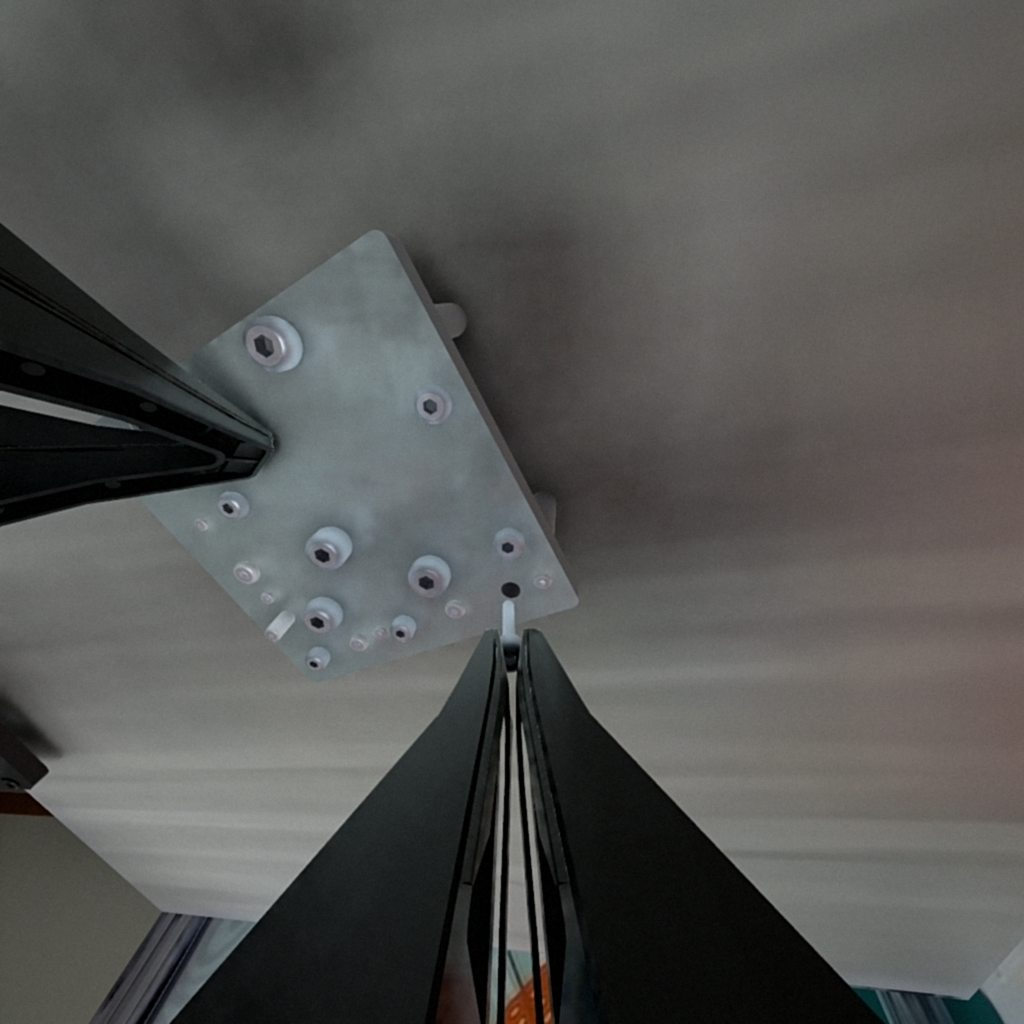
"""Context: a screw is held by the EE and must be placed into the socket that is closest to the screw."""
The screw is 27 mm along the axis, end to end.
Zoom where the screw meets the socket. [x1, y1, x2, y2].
[430, 540, 610, 720]
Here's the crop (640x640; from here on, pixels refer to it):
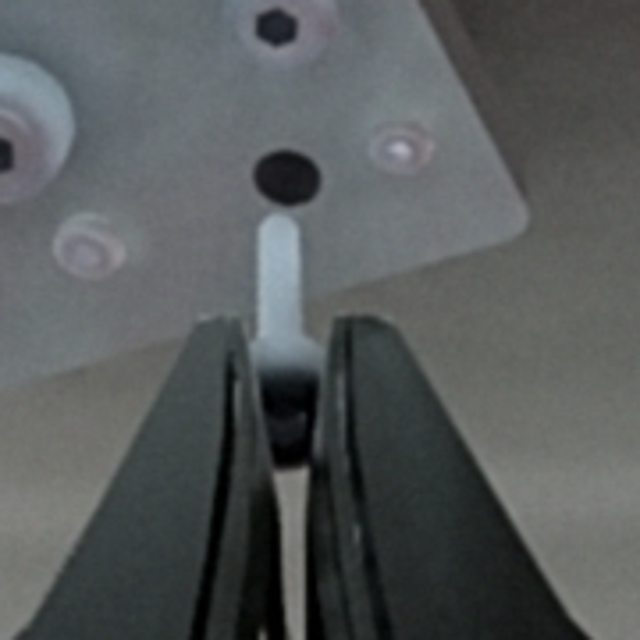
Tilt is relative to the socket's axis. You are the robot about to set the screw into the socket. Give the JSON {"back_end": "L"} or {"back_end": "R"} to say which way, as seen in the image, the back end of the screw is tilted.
{"back_end": "R"}
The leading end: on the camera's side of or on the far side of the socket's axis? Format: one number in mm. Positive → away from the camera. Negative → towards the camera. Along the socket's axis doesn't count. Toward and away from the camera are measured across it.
-2.8
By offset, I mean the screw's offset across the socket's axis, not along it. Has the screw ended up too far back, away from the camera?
No
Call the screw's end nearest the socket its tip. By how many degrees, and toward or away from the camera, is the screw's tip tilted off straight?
14 degrees, away from the camera.
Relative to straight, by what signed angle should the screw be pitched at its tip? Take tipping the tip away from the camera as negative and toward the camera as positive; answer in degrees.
+14°
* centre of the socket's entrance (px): (287, 178)
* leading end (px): (278, 228)
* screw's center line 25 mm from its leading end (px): (282, 403)
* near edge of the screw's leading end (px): (281, 210)
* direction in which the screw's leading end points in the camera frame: [-0.02, -0.25, 0.97]
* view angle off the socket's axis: 39 degrees
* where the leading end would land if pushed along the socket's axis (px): (292, 153)
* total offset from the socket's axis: 2.8 mm
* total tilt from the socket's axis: 15 degrees
